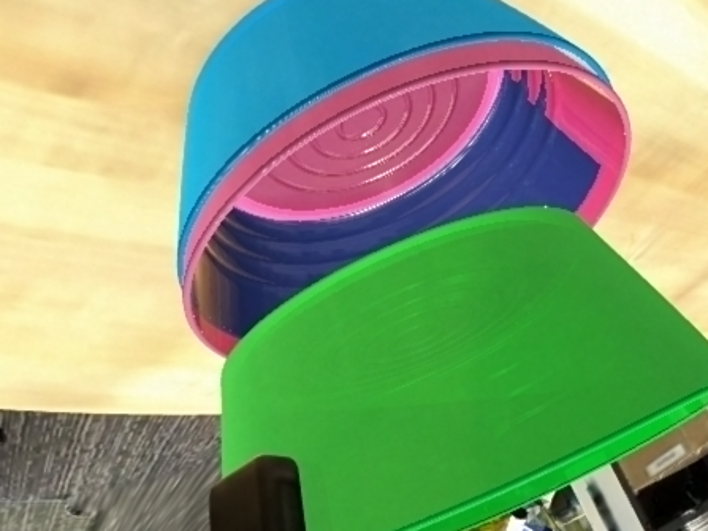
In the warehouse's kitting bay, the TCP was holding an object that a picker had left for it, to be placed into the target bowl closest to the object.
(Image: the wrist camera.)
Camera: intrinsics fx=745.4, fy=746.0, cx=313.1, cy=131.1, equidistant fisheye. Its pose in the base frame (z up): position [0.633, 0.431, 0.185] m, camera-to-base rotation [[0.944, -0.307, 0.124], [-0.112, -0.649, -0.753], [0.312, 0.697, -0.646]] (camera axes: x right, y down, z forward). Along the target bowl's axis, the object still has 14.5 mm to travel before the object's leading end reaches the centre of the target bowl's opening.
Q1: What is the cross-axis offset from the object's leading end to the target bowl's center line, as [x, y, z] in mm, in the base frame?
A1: [9.3, 2.4, 0.0]
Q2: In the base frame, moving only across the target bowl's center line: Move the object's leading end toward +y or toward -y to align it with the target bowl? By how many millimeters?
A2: 2.4 mm +y
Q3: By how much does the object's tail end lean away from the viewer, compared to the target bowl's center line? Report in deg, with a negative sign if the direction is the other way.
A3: 6
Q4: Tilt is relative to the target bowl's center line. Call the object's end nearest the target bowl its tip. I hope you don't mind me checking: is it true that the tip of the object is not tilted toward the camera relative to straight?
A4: No
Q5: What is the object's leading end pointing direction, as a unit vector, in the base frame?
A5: [0.00, 0.10, -0.99]
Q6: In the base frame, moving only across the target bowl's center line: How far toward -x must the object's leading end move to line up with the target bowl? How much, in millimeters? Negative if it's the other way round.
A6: -9.3
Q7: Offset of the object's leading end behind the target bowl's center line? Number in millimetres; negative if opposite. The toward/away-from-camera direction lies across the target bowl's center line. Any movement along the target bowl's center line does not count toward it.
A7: 0.4
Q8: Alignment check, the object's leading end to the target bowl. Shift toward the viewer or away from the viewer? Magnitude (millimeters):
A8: 0.4 mm toward
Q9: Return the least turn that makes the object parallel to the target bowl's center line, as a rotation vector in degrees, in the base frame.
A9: [-6, 0, 0]
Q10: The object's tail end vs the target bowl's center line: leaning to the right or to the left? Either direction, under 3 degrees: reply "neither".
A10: neither
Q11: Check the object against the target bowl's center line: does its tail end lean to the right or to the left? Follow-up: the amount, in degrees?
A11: 2 degrees left
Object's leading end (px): [412, 316]
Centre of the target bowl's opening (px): [424, 250]
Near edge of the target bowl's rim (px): [364, 109]
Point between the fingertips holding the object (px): [262, 471]
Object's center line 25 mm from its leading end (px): [452, 411]
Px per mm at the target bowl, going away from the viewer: 1.9
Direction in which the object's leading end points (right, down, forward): [-0.32, -0.76, 0.57]
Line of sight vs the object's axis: 72 degrees
